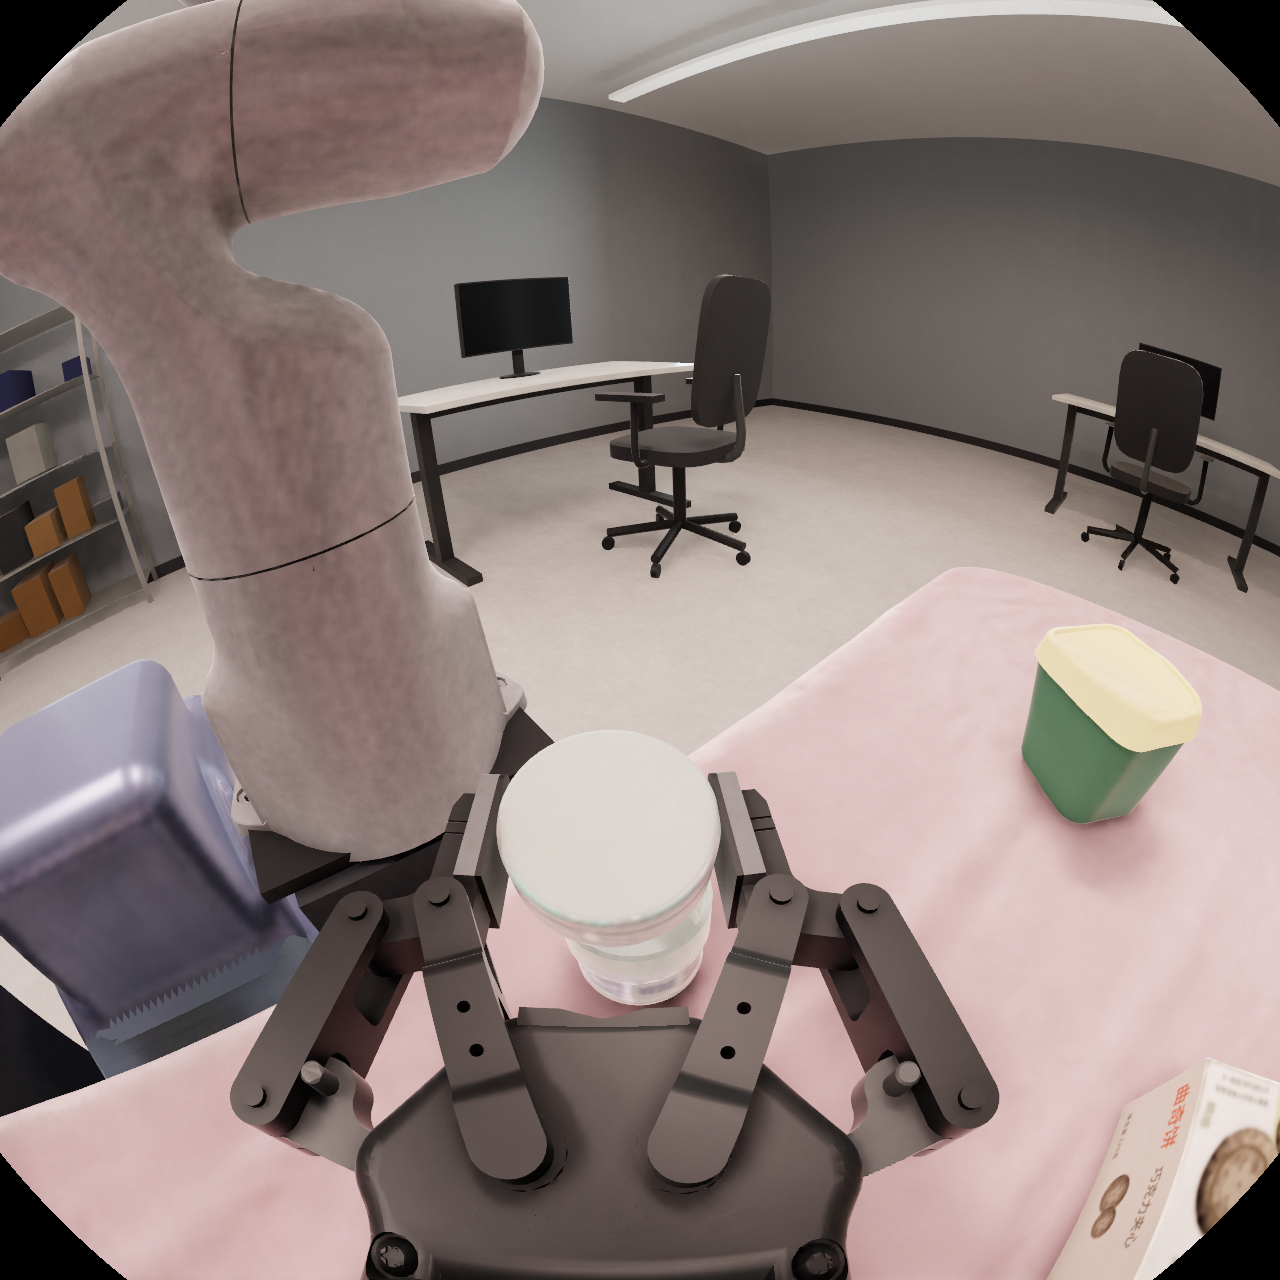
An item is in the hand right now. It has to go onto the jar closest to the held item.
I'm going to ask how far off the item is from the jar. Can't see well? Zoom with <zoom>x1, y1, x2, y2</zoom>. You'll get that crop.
<zoom>430, 680, 850, 1100</zoom>
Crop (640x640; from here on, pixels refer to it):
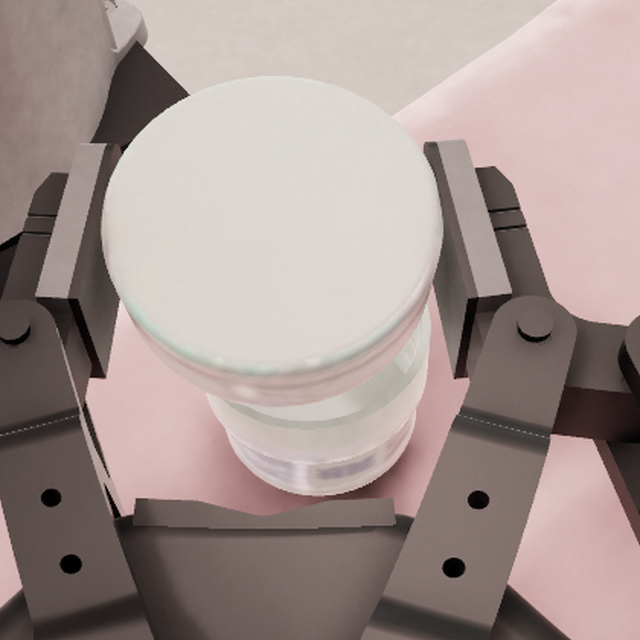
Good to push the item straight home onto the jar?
Not yet. Tilt the item's top 12.2° away from the viewer, pivoting on its lower end. Move the item 5.0 mm to the right and 6.8 mm away from the viewer. Then guide it straight on.
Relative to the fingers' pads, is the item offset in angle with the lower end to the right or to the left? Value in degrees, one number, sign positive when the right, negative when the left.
-0.5
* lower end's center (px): (275, 260)
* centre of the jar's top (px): (309, 323)
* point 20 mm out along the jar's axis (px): (304, 269)
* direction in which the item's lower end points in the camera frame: [0.00, 0.72, 0.69]
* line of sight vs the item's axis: 25.1°
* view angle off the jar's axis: 32.9°
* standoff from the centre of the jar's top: 32.8 mm
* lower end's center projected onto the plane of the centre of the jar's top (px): (289, 352)
